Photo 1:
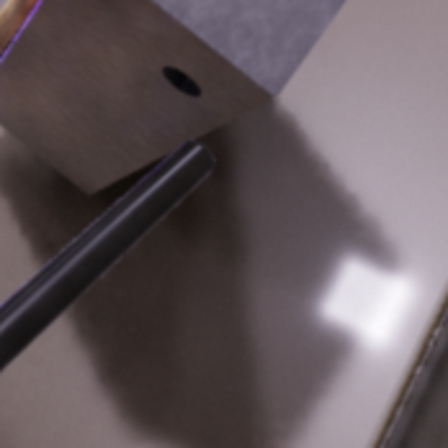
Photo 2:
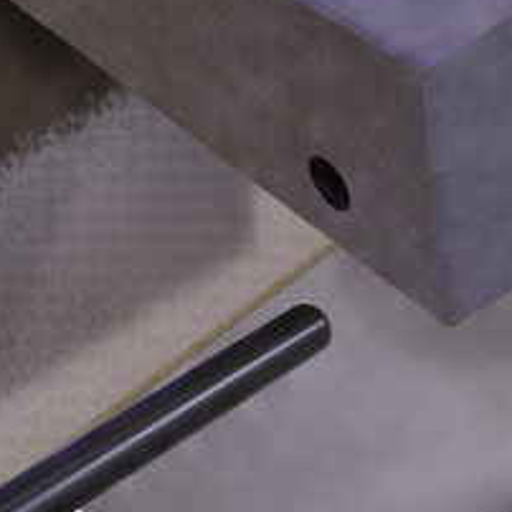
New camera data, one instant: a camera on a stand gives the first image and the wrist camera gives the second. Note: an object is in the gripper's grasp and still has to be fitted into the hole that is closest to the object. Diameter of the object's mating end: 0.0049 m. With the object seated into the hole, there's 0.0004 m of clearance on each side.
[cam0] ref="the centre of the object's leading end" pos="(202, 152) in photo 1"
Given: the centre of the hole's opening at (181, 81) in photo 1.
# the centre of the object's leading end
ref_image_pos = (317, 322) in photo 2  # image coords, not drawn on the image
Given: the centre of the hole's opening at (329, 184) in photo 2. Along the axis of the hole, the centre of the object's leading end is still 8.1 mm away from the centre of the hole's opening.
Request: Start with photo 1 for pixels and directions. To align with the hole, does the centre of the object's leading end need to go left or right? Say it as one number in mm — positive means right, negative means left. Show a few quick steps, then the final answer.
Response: Leading end at (202, 152), hole at (181, 81)
Gap along the axis ≈ 8.1 mm
Pushed straight in, it lands at (241, 98)
Its miss has a component of 58.6 px right
Scale that way ≈ 8.43 px/mm
Offset = 58.6 / 8.43 = 7.0 mm
=> -7.0
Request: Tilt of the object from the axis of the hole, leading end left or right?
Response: Right
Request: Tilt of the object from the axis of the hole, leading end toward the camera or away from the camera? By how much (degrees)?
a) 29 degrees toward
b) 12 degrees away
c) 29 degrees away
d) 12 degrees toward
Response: b
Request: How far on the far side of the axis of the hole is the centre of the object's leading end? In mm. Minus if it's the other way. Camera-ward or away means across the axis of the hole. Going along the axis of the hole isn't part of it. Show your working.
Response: Photo 1: leading end at (202, 152), hole at (181, 81)
Photo 2: leading end at (317, 322), hole at (329, 184)
Let g be the gap along the axis, d the offset away from photo 1's camera, and s the offset to the right in photo 1
s ≈ 6.9 mm
In photo 1 it looks 5.1 mm out along the axis: 0.93 g + 0.36 d - 0.01 s = 5.1
In photo 2 it looks 9.7 mm across the axis (down is positive): -0.62 d + 0.79 s = 9.7
Solving: g = 8.2 mm, d = -6.9 mm
=> -6.9
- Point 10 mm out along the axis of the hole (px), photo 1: (134, 144)
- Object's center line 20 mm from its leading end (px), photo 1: (83, 262)
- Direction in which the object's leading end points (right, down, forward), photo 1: [0.70, -0.57, 0.43]
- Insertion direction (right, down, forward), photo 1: [0.60, -0.76, 0.27]
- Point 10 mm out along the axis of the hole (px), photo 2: (235, 242)
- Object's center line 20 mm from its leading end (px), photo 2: (144, 431)
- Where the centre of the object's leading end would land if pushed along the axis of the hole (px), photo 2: (394, 274)
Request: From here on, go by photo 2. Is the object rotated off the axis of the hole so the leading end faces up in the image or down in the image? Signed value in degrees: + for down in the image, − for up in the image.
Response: 0
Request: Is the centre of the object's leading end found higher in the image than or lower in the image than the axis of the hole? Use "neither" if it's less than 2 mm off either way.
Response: Lower
